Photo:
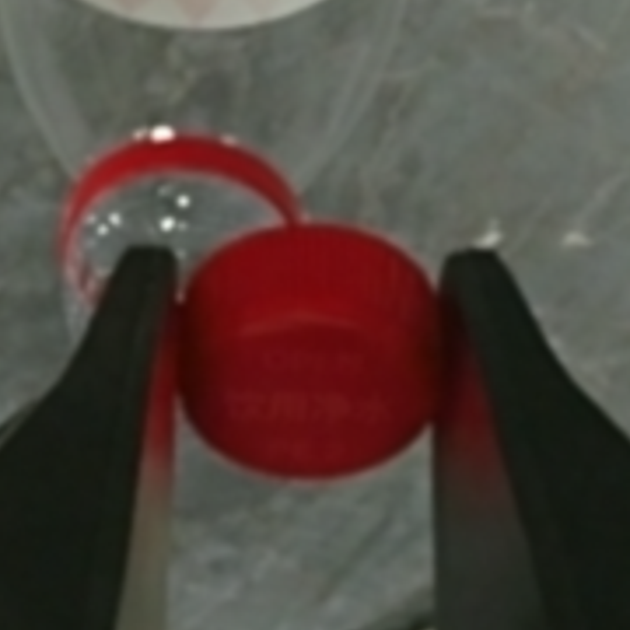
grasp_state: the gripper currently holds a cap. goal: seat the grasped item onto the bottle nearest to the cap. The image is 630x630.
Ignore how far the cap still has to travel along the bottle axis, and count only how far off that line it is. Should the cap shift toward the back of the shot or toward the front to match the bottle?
Toward the back
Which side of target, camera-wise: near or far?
Near.
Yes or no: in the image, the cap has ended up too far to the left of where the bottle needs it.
No
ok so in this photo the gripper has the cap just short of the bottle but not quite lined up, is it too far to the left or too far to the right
too far to the right
